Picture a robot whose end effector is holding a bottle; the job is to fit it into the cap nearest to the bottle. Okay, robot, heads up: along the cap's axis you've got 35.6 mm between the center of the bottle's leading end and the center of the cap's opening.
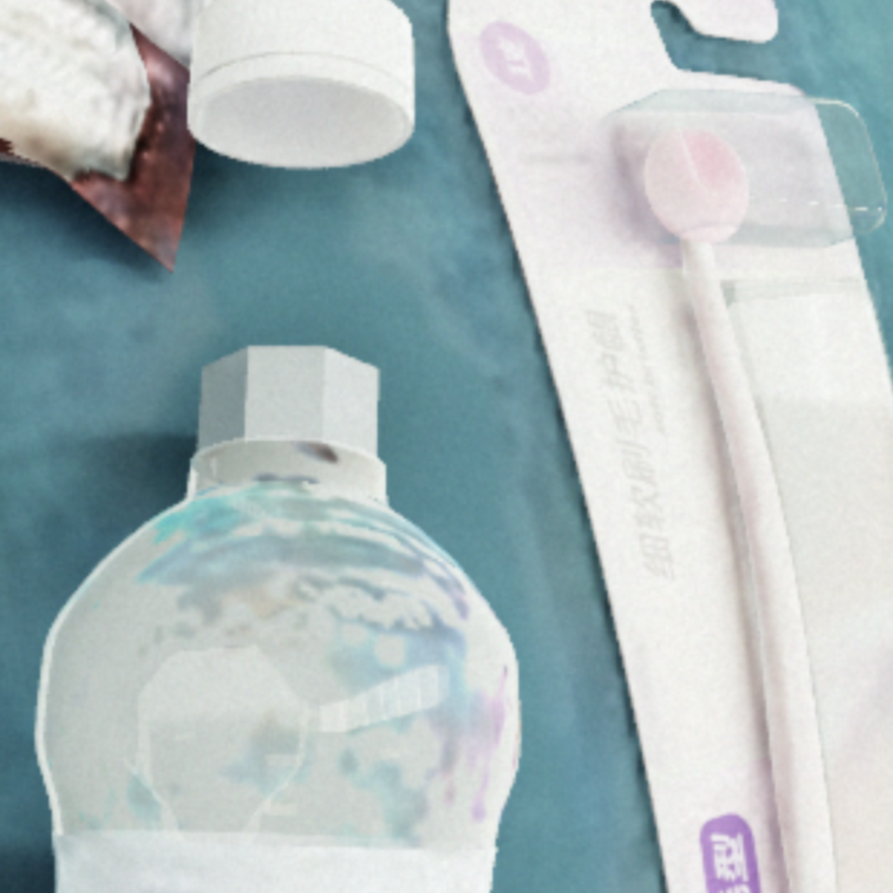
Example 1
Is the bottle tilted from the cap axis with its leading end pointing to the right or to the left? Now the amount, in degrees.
0°
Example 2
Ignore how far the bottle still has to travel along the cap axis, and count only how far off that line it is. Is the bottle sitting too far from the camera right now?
Yes
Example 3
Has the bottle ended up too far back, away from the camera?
Yes
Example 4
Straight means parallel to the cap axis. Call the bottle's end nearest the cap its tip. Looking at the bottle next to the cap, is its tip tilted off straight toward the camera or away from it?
Its tip is tilted off away from the camera.
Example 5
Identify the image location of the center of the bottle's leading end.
(291, 380)
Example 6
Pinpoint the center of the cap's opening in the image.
(300, 126)
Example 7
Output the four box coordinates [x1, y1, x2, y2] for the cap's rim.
[197, 80, 403, 165]
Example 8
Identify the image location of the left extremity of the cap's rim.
(196, 124)
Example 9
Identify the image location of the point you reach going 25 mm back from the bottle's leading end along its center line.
(284, 556)
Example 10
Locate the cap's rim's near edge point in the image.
(301, 80)
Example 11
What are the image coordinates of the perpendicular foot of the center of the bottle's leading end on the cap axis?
(291, 368)
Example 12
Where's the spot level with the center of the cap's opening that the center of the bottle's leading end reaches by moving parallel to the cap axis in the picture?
(299, 147)
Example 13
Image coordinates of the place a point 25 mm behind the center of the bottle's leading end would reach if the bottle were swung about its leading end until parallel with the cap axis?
(286, 560)
